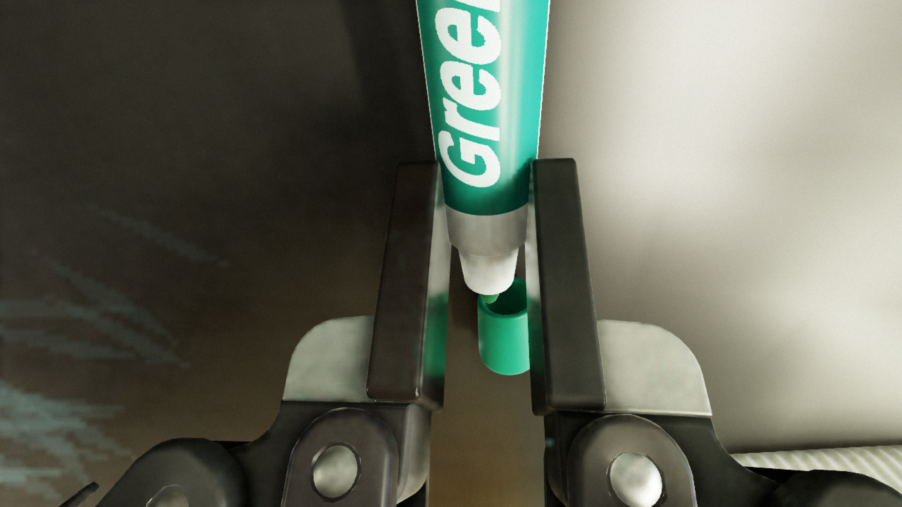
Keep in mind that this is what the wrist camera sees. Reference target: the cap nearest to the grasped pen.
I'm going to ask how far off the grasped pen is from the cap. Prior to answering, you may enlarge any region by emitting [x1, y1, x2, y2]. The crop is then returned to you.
[300, 50, 630, 380]
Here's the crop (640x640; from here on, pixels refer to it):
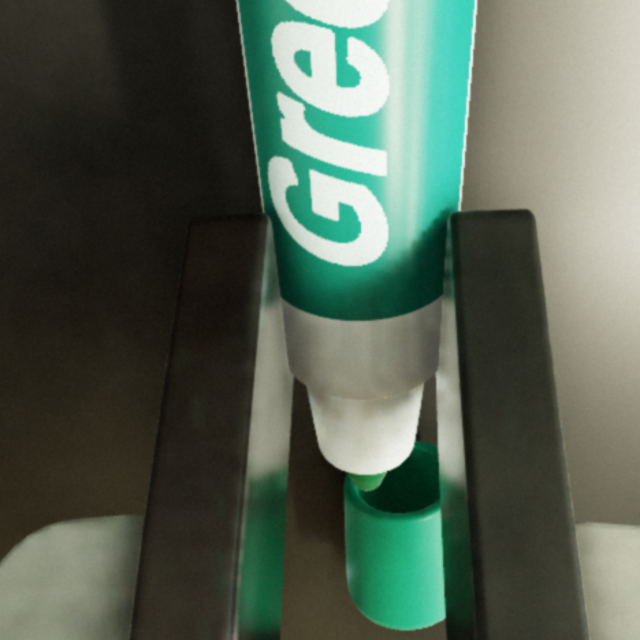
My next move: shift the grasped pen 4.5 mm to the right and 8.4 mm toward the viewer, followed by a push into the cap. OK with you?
Not yet. That move goes the wrong way. Swing the grasped pen's back end 5° to the left and 4° away from the viewer, pivoting on its leading end. Shift the grasped pen 4.5 mm to the right and 8.4 mm away from the viewer. Then slide it straight in.
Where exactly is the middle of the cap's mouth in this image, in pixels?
(402, 478)
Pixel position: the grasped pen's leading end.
(367, 482)
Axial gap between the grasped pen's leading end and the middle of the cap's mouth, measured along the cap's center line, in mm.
8.4 mm
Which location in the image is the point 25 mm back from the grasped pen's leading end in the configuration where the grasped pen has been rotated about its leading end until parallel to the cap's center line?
(338, 308)
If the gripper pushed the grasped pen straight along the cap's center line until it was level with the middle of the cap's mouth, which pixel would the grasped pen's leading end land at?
(374, 528)
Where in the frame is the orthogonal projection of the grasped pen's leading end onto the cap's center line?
(396, 432)
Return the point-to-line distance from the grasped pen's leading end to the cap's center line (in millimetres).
9.6
